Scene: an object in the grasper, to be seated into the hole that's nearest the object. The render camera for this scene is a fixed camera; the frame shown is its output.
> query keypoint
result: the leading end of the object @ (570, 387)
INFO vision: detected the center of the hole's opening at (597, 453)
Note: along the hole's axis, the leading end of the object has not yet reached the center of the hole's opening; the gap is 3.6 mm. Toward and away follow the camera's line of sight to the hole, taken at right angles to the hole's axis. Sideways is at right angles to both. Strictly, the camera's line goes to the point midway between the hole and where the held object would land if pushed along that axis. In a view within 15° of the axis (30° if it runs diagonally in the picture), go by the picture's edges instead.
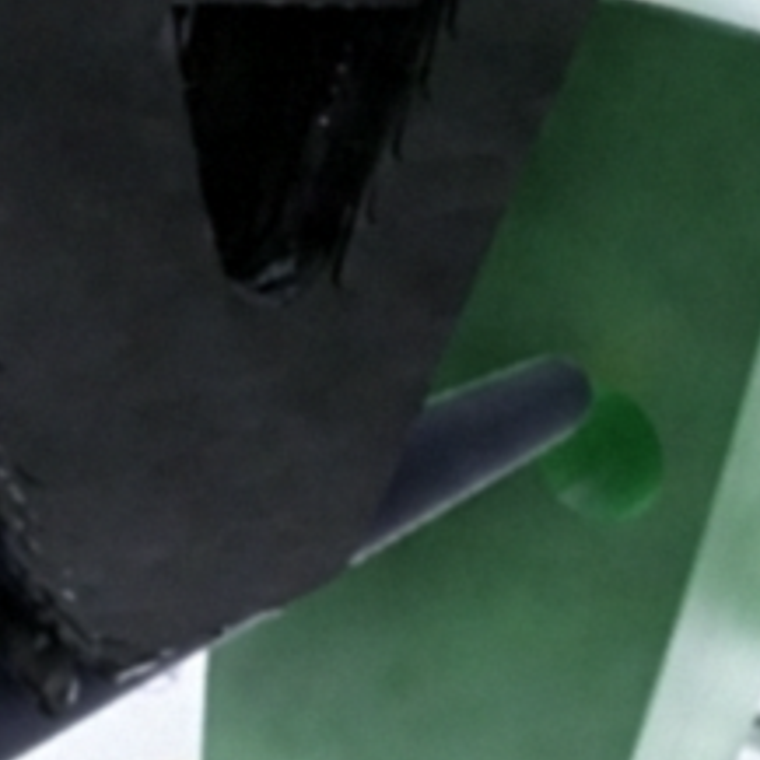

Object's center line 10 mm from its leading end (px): (470, 435)
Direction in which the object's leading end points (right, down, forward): [0.59, -0.29, 0.75]
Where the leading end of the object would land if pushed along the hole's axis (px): (598, 372)
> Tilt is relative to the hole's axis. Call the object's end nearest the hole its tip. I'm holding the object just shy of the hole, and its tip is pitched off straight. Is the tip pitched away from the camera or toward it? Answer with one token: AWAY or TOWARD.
TOWARD
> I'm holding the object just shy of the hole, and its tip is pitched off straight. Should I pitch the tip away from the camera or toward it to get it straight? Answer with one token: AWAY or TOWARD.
AWAY
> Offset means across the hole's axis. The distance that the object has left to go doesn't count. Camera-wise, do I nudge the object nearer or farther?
farther
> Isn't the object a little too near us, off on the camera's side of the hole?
Yes
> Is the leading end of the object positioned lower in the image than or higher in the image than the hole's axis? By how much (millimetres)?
4.5 mm higher
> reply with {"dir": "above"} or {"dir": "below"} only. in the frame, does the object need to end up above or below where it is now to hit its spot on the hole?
{"dir": "below"}
